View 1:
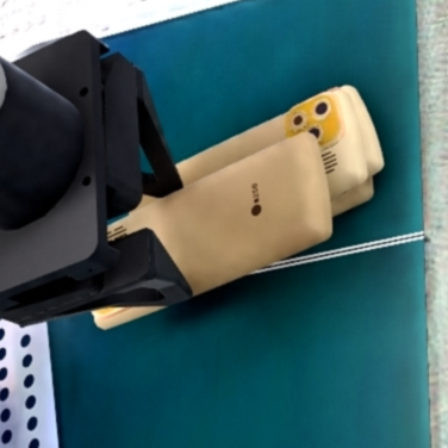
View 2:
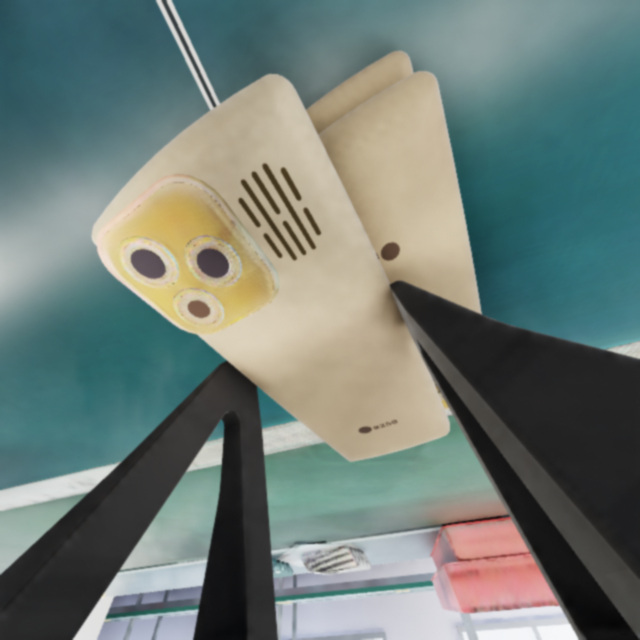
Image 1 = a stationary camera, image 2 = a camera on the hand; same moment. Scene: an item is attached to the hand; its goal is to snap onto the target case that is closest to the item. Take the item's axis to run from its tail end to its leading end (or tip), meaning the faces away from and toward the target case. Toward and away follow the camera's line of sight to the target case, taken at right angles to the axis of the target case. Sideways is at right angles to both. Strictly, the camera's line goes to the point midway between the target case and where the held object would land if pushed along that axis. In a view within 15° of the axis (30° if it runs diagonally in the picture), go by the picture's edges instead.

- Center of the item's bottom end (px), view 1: [205, 235]
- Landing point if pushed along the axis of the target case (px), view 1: [215, 240]
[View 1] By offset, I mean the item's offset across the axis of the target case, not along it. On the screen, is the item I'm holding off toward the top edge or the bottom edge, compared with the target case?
bottom
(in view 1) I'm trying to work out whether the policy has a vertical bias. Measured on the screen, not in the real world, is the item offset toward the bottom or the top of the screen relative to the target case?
Bottom
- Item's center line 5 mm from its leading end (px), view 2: [333, 369]
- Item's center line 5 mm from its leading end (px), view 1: [198, 232]
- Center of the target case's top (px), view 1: [232, 180]
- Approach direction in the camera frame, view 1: [0.48, 0.39, 0.79]
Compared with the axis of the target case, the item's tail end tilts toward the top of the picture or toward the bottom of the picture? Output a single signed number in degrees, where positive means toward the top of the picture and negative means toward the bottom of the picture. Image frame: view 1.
-1.4
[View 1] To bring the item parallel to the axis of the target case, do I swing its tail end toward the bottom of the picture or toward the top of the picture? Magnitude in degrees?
1.4° up
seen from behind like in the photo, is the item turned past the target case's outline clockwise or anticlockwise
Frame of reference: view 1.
clockwise
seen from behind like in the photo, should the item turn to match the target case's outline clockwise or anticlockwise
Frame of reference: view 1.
anticlockwise
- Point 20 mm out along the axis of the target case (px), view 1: [208, 164]
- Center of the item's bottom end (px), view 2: [332, 358]
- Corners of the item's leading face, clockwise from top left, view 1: [94, 234], [317, 128], [337, 236], [98, 337]
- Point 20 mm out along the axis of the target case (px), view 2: [435, 378]
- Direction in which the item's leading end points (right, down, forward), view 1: [0.51, 0.37, 0.78]
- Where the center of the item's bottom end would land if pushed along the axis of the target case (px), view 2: [330, 342]
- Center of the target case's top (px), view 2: [411, 334]
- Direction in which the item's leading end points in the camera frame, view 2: [-0.04, -0.60, 0.80]
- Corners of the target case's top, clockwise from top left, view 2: [245, 220], [429, 83], [497, 393], [405, 423]
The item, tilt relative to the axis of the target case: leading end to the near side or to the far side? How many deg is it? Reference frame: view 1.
1.0° to the near side
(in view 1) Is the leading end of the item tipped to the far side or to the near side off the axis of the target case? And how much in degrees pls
1.0° to the near side
